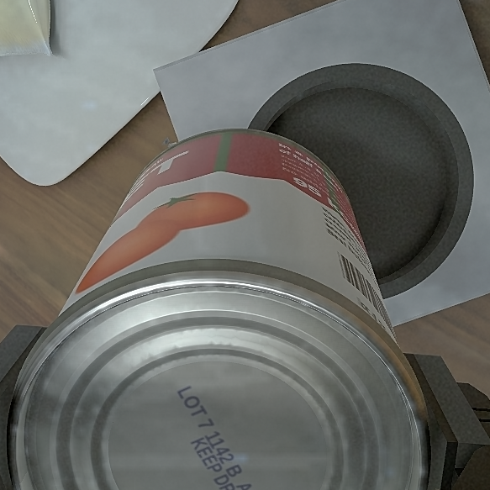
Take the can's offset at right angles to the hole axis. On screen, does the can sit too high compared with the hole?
No
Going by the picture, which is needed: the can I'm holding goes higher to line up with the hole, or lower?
higher
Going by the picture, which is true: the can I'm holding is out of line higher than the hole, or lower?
lower
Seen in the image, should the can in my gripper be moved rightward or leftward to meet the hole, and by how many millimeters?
Rightward, 37.0 mm
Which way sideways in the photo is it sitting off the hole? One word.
left
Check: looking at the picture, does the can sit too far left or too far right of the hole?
Too far left
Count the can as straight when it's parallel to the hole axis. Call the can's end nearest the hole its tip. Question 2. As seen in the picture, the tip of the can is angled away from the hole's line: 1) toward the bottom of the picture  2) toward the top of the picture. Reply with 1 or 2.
2
